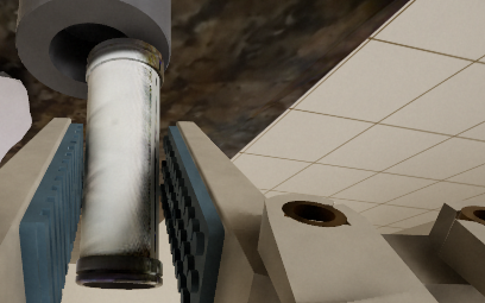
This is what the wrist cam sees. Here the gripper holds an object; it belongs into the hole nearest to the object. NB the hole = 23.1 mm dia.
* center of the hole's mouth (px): (93, 56)
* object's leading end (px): (125, 62)
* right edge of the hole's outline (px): (138, 60)
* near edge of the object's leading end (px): (128, 36)
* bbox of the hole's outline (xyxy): [48, 22, 138, 84]
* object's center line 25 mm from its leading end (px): (123, 150)
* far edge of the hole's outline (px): (94, 84)
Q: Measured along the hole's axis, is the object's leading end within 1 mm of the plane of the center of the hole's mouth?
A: yes
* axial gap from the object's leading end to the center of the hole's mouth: 0.3 mm
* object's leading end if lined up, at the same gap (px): (93, 57)
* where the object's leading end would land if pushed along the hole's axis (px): (125, 61)
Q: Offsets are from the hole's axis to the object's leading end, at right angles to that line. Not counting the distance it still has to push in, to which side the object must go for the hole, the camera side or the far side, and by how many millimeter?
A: To the camera side, 1.1 mm.
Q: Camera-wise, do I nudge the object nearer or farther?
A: nearer
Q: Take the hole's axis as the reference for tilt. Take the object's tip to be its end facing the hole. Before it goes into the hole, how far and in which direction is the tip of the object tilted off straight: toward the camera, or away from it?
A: 2.0° toward the camera
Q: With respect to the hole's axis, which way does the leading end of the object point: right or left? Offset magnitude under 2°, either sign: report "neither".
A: neither
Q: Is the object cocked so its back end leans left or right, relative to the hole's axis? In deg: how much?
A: 0.6° right
